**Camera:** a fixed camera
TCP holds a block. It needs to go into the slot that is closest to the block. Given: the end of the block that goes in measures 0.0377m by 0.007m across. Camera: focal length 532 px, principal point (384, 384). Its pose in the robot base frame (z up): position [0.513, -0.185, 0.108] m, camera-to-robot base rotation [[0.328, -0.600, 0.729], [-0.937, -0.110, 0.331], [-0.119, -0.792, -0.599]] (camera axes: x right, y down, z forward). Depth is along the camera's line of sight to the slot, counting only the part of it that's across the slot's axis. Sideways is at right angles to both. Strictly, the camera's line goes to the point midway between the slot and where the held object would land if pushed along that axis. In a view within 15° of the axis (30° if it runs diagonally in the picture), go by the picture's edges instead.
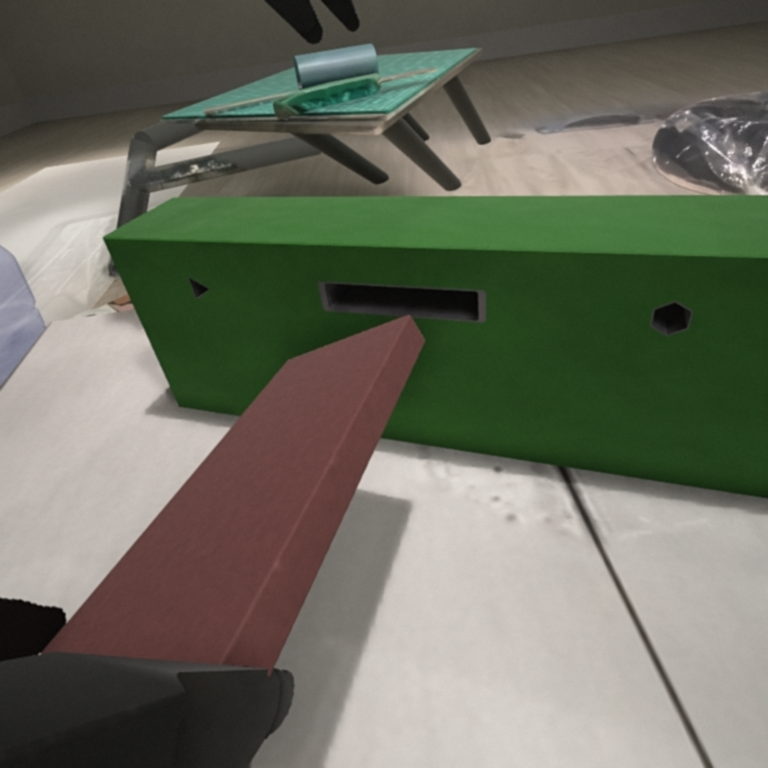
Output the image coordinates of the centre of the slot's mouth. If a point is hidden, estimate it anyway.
(398, 301)
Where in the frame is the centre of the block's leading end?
(352, 350)
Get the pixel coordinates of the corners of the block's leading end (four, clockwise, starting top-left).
(287, 358), (411, 312), (427, 339), (304, 381)
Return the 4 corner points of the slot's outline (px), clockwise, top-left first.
(323, 282), (478, 291), (478, 320), (329, 309)
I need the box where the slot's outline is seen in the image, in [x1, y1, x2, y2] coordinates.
[323, 282, 478, 320]
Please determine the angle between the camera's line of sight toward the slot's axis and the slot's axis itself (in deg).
35 degrees
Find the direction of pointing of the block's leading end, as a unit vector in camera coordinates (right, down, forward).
[0.33, -0.60, 0.73]
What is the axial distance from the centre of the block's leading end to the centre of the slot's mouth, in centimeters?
1.6 cm
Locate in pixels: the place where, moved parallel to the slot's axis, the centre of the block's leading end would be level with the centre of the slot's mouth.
(376, 314)
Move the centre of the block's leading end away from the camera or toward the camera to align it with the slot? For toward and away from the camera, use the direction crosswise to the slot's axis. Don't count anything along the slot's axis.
Toward
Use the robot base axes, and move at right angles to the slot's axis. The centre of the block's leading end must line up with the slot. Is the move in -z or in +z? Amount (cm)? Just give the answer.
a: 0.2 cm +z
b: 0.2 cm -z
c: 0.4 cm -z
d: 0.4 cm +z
d
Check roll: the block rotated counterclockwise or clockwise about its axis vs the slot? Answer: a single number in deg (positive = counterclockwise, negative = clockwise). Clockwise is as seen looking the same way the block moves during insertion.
25
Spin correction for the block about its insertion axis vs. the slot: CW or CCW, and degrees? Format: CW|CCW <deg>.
CW 25
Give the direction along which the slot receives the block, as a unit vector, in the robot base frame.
[1.00, 0.00, 0.00]
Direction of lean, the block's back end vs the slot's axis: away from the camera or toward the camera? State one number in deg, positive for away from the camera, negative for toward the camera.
0
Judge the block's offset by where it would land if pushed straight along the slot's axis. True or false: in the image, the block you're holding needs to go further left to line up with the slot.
False
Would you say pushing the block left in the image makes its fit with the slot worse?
Yes
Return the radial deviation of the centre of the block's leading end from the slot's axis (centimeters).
0.8 cm
